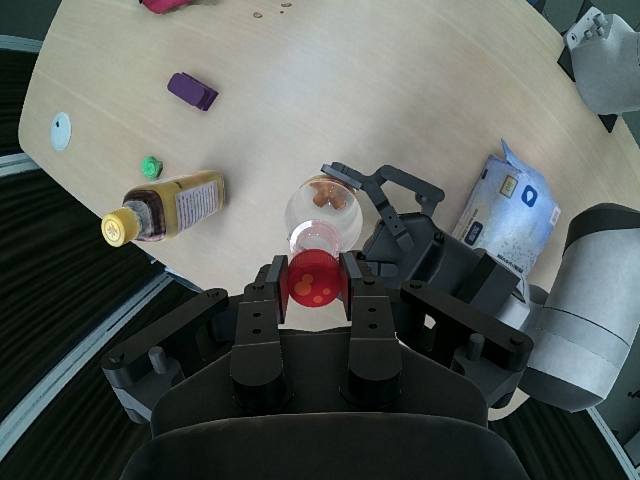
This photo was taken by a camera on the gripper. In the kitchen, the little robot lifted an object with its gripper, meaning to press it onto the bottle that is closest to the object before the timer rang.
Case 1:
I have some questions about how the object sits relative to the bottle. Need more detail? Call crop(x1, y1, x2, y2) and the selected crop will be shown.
crop(270, 190, 380, 300)
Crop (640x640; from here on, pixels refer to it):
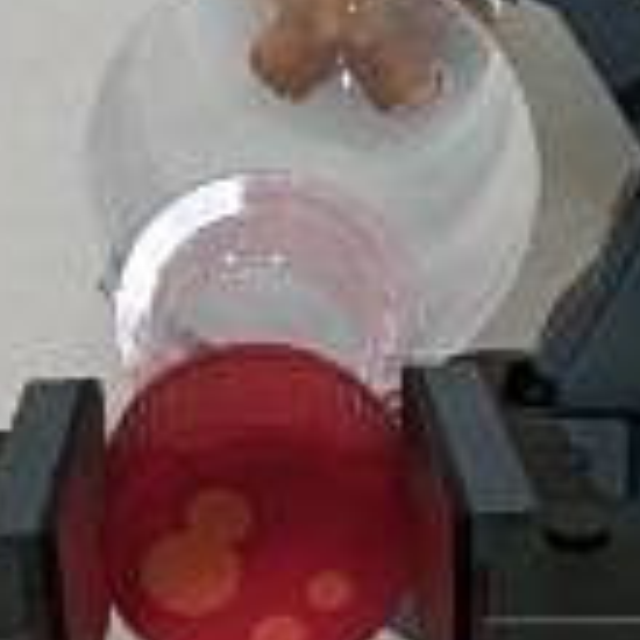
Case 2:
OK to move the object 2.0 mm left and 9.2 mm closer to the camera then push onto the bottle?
No. Swing the object's tail end 7° left and 3° closer to the camera, pivoting on its leading end. Then make that move, and slide it straight on.
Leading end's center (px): (254, 476)
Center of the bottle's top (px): (255, 375)
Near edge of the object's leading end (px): (284, 342)
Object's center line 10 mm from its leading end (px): (257, 530)
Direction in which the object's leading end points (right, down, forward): [-0.05, -0.40, 0.91]
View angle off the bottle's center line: 22°
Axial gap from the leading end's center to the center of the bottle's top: 3.2 mm
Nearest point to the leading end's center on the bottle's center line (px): (252, 387)
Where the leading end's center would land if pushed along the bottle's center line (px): (257, 463)
